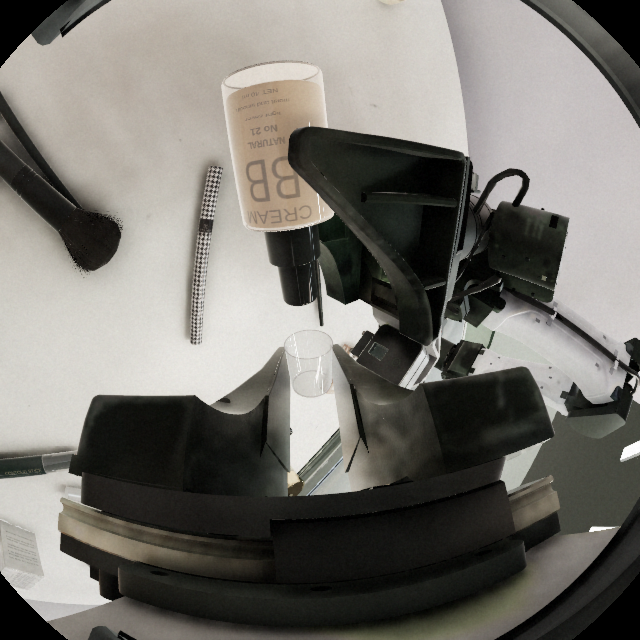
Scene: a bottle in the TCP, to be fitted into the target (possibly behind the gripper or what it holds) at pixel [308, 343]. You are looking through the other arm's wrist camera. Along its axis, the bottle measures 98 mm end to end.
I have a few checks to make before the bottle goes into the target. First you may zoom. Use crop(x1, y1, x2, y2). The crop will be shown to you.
crop(160, 170, 420, 430)
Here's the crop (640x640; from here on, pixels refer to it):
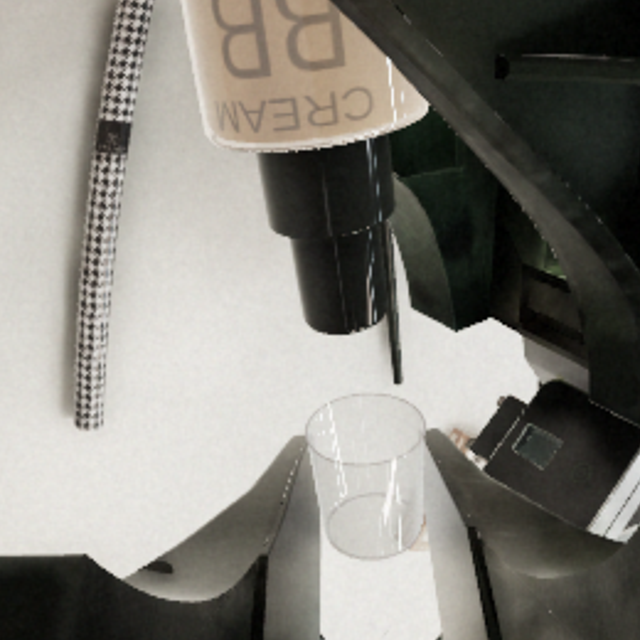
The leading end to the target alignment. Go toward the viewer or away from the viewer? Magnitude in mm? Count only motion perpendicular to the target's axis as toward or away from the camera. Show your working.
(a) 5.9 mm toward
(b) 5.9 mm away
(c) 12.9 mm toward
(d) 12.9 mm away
Leading end at [346, 315], target at [365, 426]
Gap along the axis ≈ 16.6 mm
Pushed straight in, it lands at [352, 388]
Its miss has a component of 38.2 px away from the viewer
Scale that way ≈ 2.95 px/mm
Offset = 38.2 / 2.95 = 12.9 mm
Answer: c
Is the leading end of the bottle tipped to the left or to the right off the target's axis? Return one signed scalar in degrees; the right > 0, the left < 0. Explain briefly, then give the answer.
Leading end at [346, 315]
50 mm back along its center line: [308, 48]
If it were straight, that would be at [326, 45]
The difference has a component of 17.2 px to the left
At about 6.21 px/mm, that's 17.2 / 6.21 = 2.8 mm
Its rear end leans asin(2.8 / 50) = 3° that way, so its leading end points to the right
Answer: 3
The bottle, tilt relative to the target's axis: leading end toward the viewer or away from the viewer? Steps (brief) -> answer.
If it were straight, the bottle would be seen about 63° from end-on
It's seen about 60° from end-on
Its rear end leans 63 - 60 = 3° toward the viewer, so its leading end points away from the viewer
Answer: Away
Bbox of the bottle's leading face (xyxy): [303, 294, 389, 338]
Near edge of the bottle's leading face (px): [348, 337]
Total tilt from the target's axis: 4°
